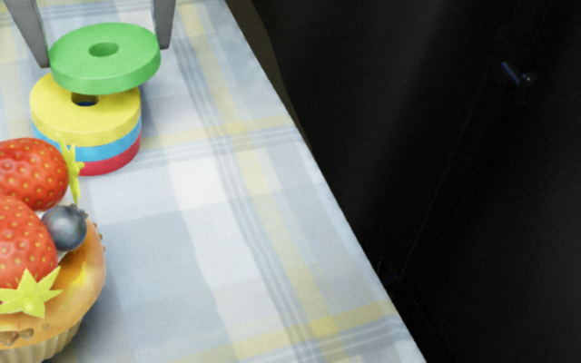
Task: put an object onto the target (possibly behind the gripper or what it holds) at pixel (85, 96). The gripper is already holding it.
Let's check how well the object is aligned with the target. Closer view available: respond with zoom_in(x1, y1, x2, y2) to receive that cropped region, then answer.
zoom_in(0, 0, 270, 270)
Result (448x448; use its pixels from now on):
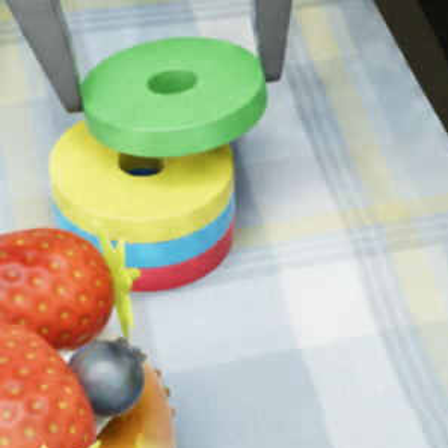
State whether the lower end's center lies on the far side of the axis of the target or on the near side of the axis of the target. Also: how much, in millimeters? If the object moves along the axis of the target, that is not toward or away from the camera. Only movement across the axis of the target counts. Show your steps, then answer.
Lower end at (177,108), target at (142,159)
Gap along the axis ≈ 10.1 mm
Pushed straight on, it lands at (178,141)
Its miss has a component of 17.7 px to the far side
Scale that way ≈ 2.58 px/mm
Offset = 17.7 / 2.58 = 6.9 mm
Answer: far side, 6.9 mm
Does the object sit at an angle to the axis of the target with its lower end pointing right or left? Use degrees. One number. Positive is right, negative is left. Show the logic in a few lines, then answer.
Lower end at (177,108)
10 mm back along its center line: (170,72)
If it were straight, that would be at (176,75)
The difference has a component of 5.1 px left
At about 4.27 px/mm, that's 5.1 / 4.27 = 1.2 mm
Its rear end leans asin(1.2 / 10) = 7° that way, so its lower end points right
Answer: 7
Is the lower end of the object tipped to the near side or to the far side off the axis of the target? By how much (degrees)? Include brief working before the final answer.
Lower end at (177,108)
10 mm back along its center line: (170,72)
If it were straight, that would be at (176,75)
The difference has a component of 3.0 px to the far side
At about 2.51 px/mm, that's 3.0 / 2.51 = 1.2 mm
Its rear end leans asin(1.2 / 10) = 7° that way, so its lower end points to the near side
Answer: near side, 7°
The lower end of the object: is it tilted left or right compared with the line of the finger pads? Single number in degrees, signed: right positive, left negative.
0
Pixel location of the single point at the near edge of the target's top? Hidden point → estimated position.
(144,220)
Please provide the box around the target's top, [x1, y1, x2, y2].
[48, 104, 234, 220]
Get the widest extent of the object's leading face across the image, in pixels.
184 px
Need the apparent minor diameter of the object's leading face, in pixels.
93 px
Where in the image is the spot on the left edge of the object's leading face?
(85,119)
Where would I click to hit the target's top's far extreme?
(140,103)
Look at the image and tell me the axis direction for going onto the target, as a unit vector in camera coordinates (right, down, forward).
[-0.11, 0.71, 0.70]
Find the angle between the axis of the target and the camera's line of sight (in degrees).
51°
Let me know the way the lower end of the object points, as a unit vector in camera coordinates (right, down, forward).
[0.03, 0.78, 0.63]
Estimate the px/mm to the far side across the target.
2.6
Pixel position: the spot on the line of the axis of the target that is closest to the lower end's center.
(140,127)
